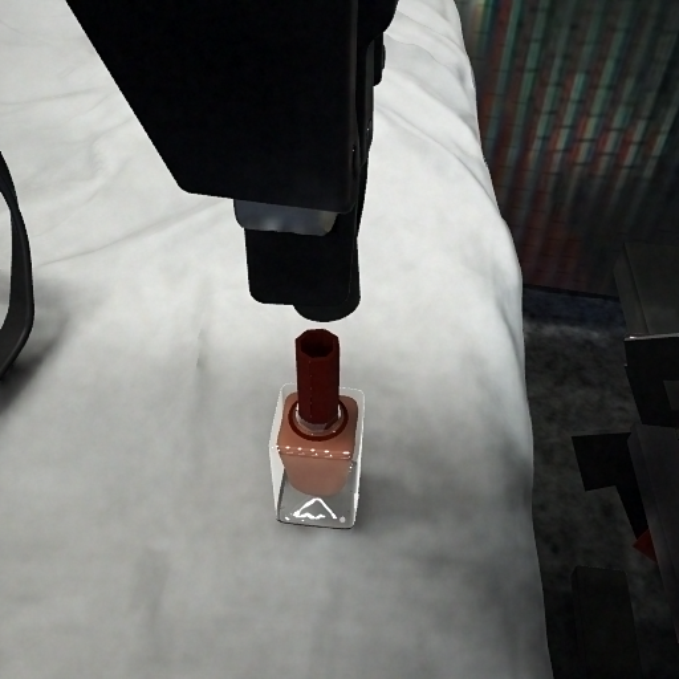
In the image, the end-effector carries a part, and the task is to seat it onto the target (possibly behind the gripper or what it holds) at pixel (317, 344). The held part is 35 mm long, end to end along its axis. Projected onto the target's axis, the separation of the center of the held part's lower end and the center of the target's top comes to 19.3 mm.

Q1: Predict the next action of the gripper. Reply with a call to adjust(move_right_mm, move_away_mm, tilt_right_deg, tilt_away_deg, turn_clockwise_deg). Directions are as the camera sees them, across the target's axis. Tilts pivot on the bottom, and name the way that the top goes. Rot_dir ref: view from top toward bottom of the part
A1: adjust(-2.4, 2.6, 5, -1, 0)
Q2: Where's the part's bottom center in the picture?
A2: [326, 299]
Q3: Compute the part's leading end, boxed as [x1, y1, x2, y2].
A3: [292, 277, 360, 323]
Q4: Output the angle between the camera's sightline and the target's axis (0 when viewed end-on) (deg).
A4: 43°
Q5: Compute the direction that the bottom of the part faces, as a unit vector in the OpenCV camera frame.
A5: [0.06, 0.70, 0.72]
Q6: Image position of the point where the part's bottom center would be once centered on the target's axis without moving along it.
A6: [316, 292]
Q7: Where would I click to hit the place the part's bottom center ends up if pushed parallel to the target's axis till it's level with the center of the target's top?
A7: [326, 351]
